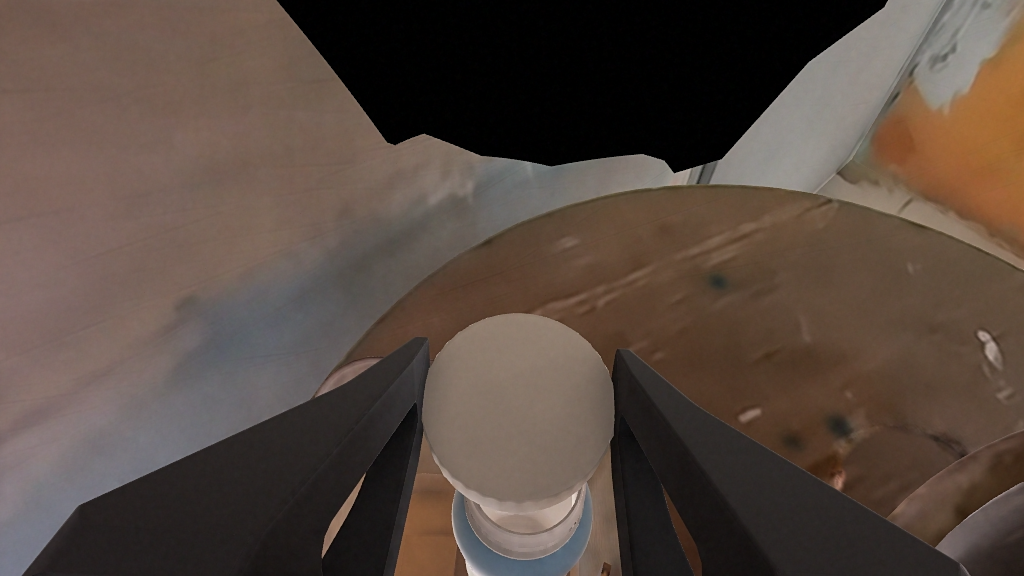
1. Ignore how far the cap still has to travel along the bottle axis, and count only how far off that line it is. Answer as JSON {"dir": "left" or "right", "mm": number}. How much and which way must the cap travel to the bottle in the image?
{"dir": "right", "mm": 4}
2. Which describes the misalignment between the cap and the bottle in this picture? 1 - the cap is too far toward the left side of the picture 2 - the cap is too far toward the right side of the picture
1
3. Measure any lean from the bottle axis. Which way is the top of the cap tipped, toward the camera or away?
toward
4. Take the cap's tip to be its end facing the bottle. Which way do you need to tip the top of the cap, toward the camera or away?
away
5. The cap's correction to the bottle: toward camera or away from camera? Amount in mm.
Away from camera, 2 mm.
